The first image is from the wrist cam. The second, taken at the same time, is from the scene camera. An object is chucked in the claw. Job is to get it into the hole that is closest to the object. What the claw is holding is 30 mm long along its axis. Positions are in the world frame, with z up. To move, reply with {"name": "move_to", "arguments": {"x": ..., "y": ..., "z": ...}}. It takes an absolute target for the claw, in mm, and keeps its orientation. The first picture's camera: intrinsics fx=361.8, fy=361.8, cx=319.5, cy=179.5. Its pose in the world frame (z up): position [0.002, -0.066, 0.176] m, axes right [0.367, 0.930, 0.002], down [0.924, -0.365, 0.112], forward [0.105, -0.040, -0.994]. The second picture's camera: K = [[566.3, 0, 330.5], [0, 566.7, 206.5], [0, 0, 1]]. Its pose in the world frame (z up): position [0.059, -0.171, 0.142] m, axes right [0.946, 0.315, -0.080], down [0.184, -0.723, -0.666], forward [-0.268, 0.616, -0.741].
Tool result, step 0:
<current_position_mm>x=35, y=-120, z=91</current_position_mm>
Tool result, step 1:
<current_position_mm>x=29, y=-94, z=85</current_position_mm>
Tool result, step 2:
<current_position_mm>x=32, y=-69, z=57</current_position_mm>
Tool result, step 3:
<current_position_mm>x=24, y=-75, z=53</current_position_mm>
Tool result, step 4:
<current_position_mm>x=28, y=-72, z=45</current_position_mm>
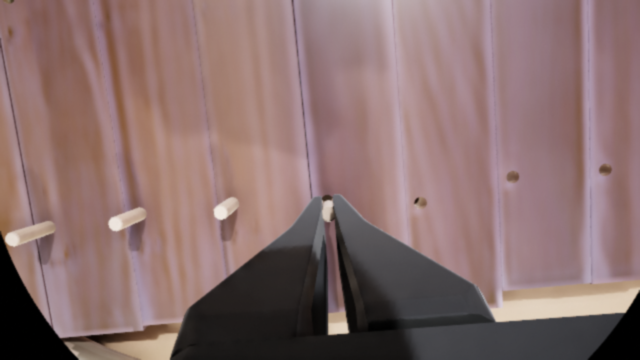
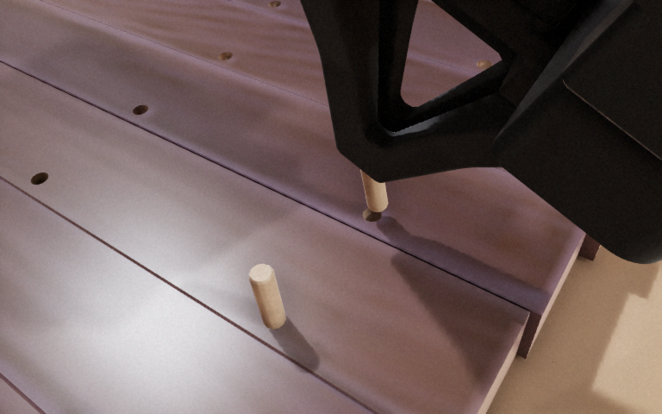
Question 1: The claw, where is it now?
x=28, y=-72, z=45
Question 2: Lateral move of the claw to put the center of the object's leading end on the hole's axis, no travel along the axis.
{"name": "move_to", "arguments": {"x": 26, "y": -72, "z": 45}}
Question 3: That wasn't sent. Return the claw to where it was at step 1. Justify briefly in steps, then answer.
Now at x=28, y=-72, z=45
Move by x=1, y=-22, z=40
x: 28 + 1 = 29
y: -72 - 22 = -94
z: 45 + 40 = 85
Answer: {"name": "move_to", "arguments": {"x": 29, "y": -94, "z": 85}}
